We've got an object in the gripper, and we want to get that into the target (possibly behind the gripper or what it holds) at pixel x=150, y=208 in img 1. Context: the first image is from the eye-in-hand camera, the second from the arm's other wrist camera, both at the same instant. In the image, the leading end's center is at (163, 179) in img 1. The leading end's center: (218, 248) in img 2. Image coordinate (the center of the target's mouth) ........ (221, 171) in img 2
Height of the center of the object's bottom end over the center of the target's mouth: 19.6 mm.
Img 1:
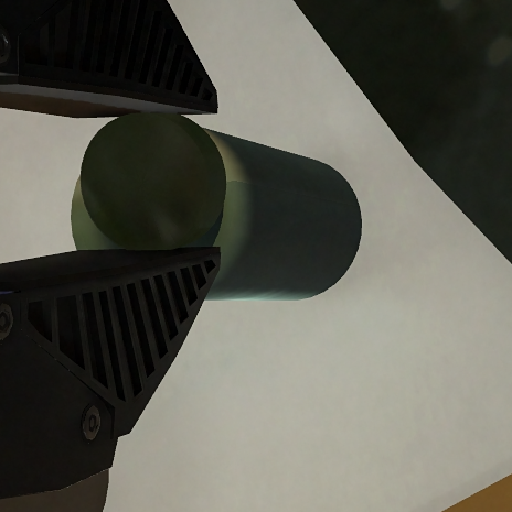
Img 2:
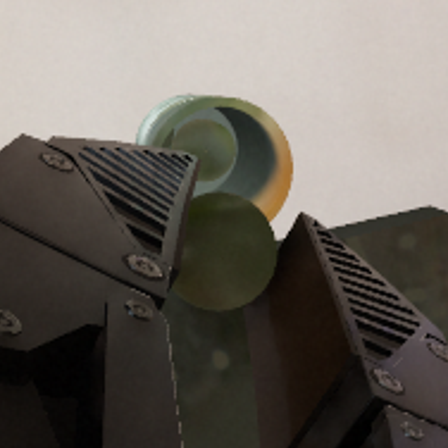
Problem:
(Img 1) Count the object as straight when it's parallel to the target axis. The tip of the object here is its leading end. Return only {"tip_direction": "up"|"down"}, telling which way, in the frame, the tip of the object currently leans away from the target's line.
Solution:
{"tip_direction": "up"}

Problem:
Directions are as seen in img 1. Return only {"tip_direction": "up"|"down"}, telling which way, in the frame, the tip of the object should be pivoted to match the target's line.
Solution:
{"tip_direction": "down"}

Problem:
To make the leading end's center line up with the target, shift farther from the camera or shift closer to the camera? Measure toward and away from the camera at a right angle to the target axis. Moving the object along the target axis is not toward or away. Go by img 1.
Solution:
farther

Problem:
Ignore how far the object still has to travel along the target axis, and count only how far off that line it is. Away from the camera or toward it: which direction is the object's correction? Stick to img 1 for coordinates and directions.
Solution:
Away from the camera.

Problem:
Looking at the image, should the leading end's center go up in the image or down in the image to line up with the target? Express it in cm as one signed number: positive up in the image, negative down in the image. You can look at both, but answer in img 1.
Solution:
-0.59

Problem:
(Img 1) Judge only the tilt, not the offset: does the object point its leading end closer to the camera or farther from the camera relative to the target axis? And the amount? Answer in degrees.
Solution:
farther, 2 degrees
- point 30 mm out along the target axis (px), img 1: (53, 194)
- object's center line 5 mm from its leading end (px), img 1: (148, 182)
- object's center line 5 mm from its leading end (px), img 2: (217, 251)
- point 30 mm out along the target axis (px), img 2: (246, 189)
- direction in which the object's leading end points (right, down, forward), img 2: [-0.01, -0.12, 0.99]
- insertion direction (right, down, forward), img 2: [-0.21, -0.22, 0.95]
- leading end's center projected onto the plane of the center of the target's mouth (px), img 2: (205, 230)
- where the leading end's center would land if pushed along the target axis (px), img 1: (219, 189)

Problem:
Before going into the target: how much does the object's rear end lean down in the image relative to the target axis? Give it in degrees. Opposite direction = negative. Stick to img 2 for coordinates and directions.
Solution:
-6
